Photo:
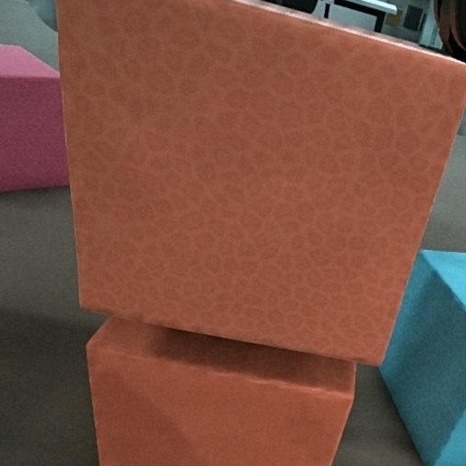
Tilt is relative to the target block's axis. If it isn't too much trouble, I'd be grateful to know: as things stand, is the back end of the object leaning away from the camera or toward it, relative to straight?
Away
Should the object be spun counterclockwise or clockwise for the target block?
Clockwise
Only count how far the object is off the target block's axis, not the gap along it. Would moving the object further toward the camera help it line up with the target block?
No
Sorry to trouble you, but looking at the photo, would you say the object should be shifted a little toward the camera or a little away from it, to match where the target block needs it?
away
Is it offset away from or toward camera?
Toward
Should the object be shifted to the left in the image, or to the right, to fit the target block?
It should be shifted to the right.
